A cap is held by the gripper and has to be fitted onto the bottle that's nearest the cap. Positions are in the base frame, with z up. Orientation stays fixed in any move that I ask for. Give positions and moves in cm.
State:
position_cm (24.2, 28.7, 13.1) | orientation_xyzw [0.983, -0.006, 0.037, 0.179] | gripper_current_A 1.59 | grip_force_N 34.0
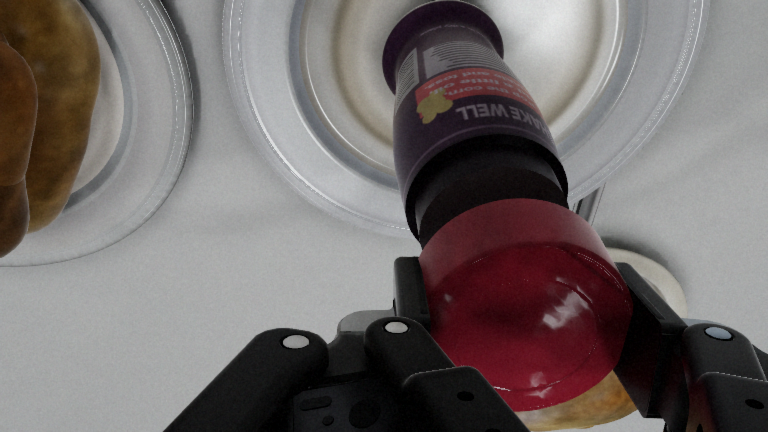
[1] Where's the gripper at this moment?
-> (24.2, 28.7, 13.1)
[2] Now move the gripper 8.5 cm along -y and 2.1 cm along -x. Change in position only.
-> (-2.1, -8.5, 0.0)
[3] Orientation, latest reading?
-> [0.983, -0.006, 0.037, 0.179]
